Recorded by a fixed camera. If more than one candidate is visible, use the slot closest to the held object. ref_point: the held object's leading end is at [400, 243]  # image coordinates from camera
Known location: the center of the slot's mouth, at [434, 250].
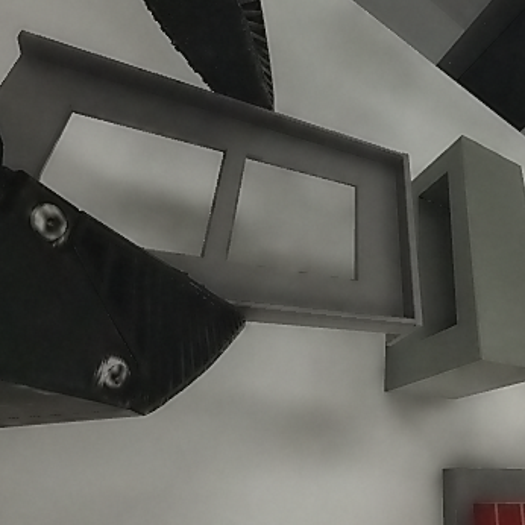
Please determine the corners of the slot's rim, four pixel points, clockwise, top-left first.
[418, 196], [447, 170], [457, 324], [419, 341]
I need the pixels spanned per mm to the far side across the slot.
1.1
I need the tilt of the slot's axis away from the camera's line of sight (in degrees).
57.6 deg
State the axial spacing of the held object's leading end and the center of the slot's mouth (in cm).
2.6 cm
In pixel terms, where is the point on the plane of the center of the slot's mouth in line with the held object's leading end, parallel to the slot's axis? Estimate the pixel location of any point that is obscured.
[449, 259]
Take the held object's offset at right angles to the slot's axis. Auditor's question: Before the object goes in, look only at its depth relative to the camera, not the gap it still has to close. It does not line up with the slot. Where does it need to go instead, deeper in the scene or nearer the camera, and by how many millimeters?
Deeper in the scene, 14 mm
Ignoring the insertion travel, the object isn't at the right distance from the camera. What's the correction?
Move it farther from the camera.
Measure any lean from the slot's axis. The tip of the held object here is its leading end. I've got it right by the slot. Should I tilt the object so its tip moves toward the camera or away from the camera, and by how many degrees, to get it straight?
Tip away from the camera, 2.2°
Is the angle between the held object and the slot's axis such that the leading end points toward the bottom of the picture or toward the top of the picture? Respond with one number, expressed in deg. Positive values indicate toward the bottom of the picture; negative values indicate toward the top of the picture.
-5.9
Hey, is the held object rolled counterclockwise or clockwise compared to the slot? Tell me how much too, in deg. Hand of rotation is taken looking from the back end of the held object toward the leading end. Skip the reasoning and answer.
Counterclockwise, 1.5 deg
